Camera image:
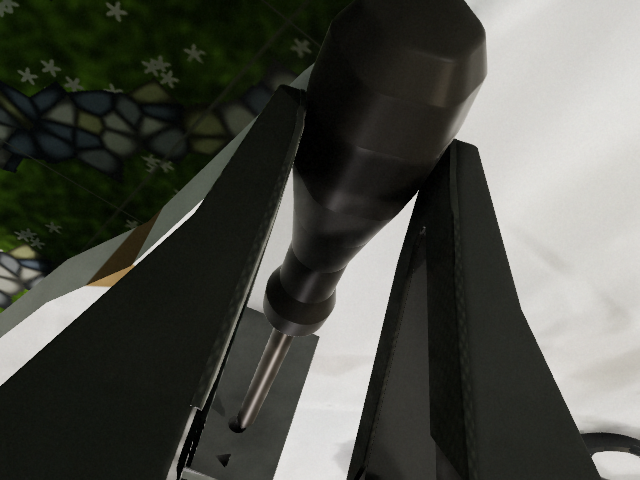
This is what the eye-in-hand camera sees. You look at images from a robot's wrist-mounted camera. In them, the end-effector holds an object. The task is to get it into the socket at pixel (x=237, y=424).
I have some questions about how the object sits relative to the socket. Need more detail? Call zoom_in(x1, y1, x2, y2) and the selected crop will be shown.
zoom_in(170, 350, 300, 480)
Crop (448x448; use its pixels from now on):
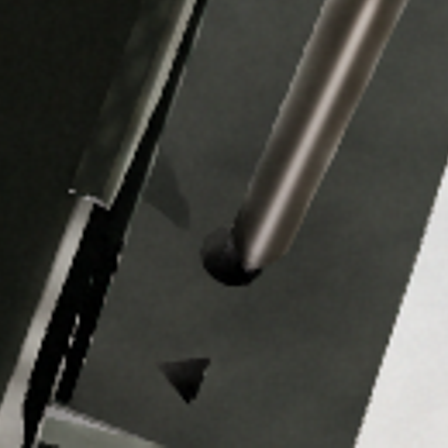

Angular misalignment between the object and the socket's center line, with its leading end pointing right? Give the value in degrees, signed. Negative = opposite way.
+1

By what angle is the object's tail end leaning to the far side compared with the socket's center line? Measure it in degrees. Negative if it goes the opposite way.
-8

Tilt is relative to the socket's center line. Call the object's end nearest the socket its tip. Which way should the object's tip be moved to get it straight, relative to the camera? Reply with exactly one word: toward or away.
toward

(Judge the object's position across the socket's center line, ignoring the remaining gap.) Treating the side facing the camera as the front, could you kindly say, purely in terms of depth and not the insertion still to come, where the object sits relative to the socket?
In front of it
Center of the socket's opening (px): (233, 255)
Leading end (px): (250, 260)
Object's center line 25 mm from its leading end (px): (294, 160)
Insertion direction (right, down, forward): [-0.30, 0.65, 0.70]
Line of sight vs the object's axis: 21°
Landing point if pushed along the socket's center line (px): (230, 301)
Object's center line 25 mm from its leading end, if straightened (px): (312, 129)
